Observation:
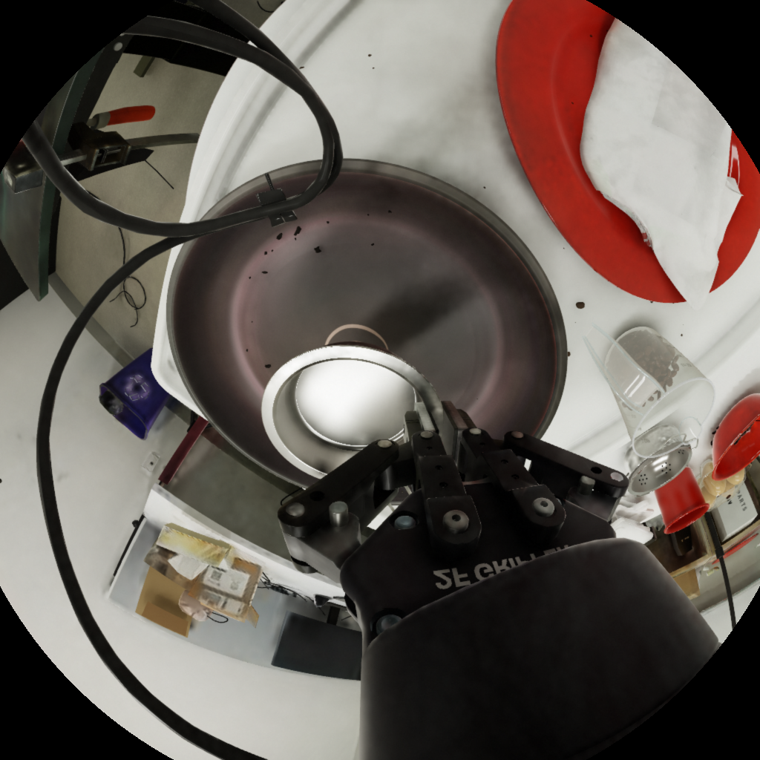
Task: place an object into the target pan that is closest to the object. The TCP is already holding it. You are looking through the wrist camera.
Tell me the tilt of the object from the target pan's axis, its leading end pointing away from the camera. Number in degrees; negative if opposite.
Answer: 9

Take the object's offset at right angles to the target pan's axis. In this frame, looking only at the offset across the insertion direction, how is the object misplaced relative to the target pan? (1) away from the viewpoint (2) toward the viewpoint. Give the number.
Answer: 2

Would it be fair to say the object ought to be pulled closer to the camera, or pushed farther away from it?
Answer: pushed
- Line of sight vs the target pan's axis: 47°
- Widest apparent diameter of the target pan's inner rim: 397 px
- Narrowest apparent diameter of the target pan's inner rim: 321 px
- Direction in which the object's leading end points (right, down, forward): [0.03, -0.54, 0.84]
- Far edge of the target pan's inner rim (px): (313, 490)

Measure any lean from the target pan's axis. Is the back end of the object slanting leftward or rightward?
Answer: It slants rightward.

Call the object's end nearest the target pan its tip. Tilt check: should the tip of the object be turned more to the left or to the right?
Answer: right
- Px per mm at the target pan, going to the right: 1.4
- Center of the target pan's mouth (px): (341, 402)
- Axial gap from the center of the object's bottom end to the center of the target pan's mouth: 19.6 mm
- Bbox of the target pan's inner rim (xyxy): [171, 170, 558, 503]
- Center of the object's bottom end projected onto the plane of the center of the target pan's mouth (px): (361, 381)

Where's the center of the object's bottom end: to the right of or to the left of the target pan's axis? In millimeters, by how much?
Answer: Right, 8.5 mm
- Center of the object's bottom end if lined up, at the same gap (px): (333, 422)
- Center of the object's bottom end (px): (354, 402)
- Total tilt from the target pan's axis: 10°
